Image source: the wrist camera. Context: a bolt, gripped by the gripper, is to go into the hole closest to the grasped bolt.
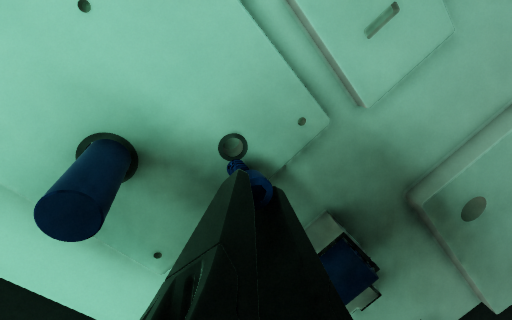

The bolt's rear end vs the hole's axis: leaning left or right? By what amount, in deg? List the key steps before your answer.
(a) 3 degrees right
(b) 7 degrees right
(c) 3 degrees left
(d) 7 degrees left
Leading end at x=235, y=167
20 mm back along its center line: x=249, y=185
If it were straight, that would be at x=244, y=189
The difference has a component of 6.4 px right
At about 2.73 px/mm, that's 6.4 / 2.73 = 2.3 mm
Its rear end leans asin(2.3 / 20) = 7° that way, so its leading end points left
Answer: b

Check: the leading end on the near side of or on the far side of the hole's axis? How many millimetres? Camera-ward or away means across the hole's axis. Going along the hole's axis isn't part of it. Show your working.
Leading end at x=235, y=167, hole at x=233, y=147
Gap along the axis ≈ 1.7 mm
Pushed straight in, it lands at x=234, y=165
Its miss has a component of 17.5 px to the far side
Scale that way ≈ 2.13 px/mm
Offset = 17.5 / 2.13 = 8.2 mm
Answer: 8.2 mm to the far side

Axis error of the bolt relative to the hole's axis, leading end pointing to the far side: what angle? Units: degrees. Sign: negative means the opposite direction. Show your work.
Leading end at x=235, y=167
20 mm back along its center line: x=249, y=185
If it were straight, that would be at x=244, y=189
The difference has a component of 1.9 px to the near side
At about 2.36 px/mm, that's 1.9 / 2.36 = 0.8 mm
Its rear end leans asin(0.8 / 20) = 2° that way, so its leading end points to the far side
Answer: 2
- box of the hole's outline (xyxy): [222, 137, 243, 157]
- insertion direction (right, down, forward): [-0.22, -0.38, 0.90]
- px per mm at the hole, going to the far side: 2.2
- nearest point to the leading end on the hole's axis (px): x=233, y=149
